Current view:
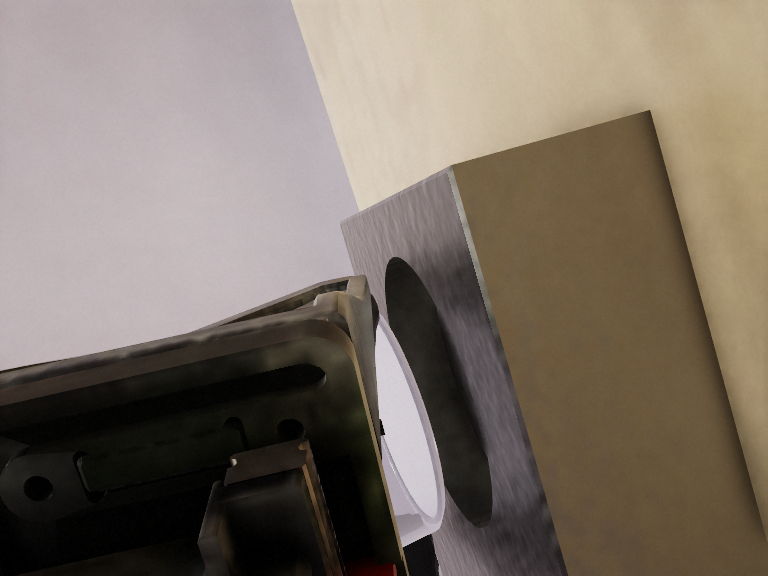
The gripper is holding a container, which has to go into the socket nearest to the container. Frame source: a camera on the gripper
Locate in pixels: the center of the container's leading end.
x=399, y=411
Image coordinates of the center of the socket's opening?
x=433, y=391
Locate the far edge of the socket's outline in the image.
x=408, y=399
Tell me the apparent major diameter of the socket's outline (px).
285 px
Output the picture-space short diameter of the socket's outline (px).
61 px
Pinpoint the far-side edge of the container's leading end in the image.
x=378, y=417
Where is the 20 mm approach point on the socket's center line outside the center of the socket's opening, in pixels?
x=338, y=422
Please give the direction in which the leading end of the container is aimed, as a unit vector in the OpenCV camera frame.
[0.93, -0.29, 0.23]
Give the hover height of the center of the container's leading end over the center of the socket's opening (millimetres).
4 mm
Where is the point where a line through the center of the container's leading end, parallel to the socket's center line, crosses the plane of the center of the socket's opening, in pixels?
x=417, y=405
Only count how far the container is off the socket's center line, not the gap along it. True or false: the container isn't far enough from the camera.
False
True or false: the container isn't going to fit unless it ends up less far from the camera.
True
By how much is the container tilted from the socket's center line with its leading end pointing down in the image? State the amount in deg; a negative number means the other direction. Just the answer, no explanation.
-0.6
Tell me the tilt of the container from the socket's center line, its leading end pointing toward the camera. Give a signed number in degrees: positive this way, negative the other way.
-1.8
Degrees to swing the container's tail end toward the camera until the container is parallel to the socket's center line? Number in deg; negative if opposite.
-1.8
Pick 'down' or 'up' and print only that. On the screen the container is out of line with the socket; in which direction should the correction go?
up
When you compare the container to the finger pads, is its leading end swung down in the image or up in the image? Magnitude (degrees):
down, 0.7°
